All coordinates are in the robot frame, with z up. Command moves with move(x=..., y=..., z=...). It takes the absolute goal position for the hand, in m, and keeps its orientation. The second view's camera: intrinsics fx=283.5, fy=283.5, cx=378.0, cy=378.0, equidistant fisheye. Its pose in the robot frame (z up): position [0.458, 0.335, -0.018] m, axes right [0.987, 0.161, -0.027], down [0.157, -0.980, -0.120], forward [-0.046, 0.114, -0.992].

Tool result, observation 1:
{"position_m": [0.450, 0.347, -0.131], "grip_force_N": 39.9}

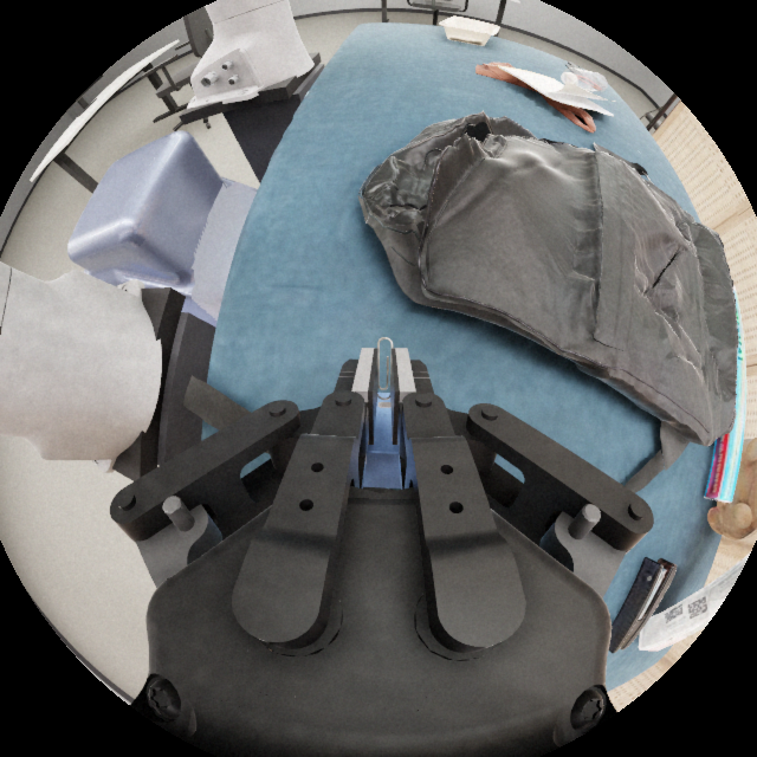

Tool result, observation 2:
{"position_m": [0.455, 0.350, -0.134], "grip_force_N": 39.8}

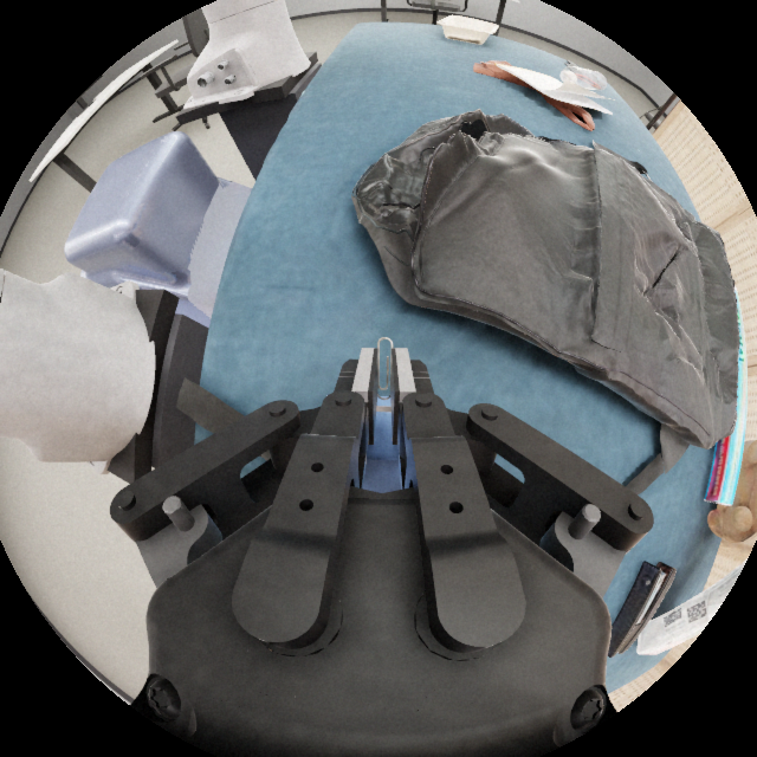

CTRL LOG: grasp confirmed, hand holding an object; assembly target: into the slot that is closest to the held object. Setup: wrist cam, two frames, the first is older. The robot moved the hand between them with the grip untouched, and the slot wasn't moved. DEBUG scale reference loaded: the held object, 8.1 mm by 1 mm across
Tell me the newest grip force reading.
39.8 N

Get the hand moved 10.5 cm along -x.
move(x=0.350, y=0.350, z=-0.134)

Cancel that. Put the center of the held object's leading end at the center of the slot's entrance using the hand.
move(x=0.455, y=0.346, z=-0.146)
